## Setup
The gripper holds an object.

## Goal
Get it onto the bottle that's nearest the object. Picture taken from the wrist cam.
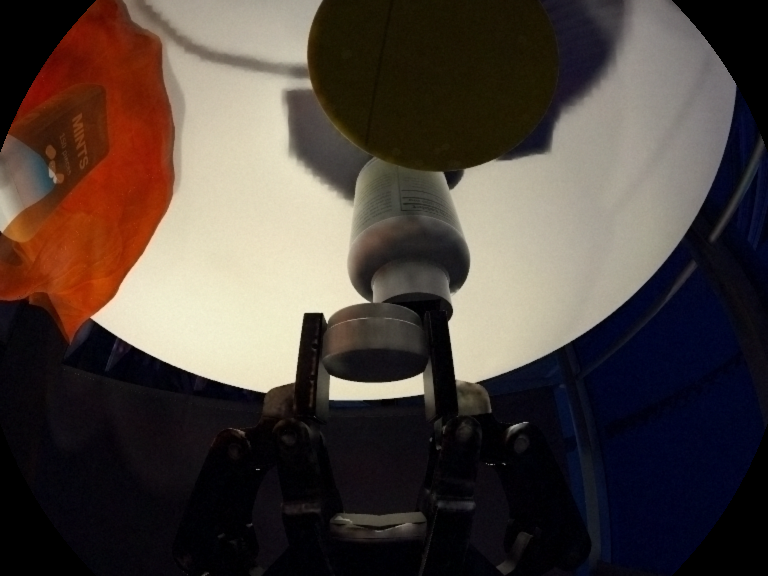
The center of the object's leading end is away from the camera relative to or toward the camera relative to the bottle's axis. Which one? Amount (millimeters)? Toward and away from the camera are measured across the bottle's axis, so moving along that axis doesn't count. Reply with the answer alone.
0.8 mm toward
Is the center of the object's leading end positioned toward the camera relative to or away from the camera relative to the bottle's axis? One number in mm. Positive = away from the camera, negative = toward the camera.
-0.8
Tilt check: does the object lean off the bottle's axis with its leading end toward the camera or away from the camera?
Toward
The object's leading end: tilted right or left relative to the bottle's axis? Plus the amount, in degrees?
1° left
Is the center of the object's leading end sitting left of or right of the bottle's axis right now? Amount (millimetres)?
15.2 mm left
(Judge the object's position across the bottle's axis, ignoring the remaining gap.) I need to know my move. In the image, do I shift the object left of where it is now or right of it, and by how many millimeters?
Right of it, 15.2 mm
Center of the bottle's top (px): (413, 316)
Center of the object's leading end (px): (374, 327)
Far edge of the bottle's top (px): (411, 335)
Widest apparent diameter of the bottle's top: 80 px
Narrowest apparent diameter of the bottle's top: 42 px
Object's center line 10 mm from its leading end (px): (374, 351)
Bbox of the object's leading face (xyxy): [327, 302, 421, 345]
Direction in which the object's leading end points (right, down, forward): [-0.03, -0.82, 0.57]
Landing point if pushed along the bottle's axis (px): (374, 316)
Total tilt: 3°
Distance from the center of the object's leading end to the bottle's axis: 15.2 mm
